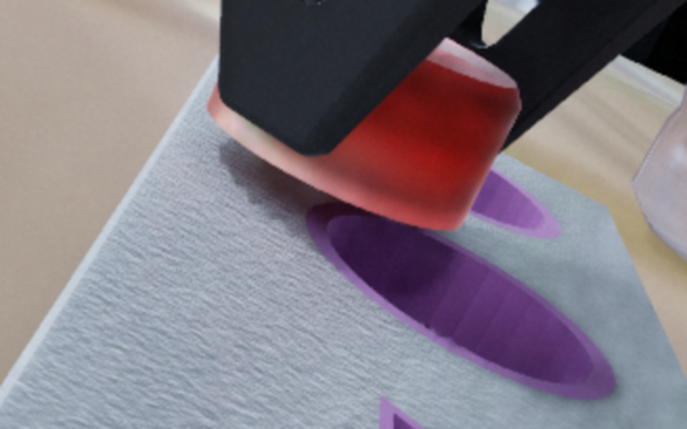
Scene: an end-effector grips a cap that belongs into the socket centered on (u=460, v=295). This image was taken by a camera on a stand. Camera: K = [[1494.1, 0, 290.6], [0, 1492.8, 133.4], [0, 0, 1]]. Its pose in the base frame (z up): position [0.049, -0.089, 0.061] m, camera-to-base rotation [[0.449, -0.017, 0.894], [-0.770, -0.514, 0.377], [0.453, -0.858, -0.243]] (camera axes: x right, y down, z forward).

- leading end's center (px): (335, 161)
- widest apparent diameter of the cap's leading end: 282 px
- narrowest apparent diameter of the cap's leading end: 58 px
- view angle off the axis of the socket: 73.7°
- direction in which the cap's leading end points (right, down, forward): [-0.42, 0.88, 0.21]
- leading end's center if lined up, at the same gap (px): (481, 259)
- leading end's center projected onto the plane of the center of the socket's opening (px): (316, 196)
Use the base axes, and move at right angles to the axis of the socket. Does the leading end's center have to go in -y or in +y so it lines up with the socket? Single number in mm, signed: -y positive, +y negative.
20.8
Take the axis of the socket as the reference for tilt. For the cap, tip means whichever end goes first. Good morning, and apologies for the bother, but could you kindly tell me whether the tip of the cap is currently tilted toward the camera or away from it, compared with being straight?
Toward
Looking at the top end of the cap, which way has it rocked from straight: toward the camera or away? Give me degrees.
Away from the camera, 1.8°
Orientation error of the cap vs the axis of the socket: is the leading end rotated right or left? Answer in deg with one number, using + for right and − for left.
2.7
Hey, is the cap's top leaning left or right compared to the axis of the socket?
left
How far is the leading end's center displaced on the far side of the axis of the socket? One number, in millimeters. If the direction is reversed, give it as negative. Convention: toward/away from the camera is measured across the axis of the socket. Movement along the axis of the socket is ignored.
6.4
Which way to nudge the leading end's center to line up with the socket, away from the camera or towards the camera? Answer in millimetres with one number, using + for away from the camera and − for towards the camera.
-6.4
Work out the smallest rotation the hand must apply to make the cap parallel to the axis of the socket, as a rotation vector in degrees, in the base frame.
[3, -1, 0]
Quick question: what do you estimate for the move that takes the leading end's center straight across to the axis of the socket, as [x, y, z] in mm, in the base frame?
[-0.2, -20.8, 0.0]
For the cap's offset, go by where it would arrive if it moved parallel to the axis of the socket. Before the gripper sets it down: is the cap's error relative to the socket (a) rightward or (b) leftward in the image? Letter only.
b
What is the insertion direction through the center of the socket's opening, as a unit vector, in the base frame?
[0.00, 0.00, -1.00]
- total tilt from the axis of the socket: 3.3°
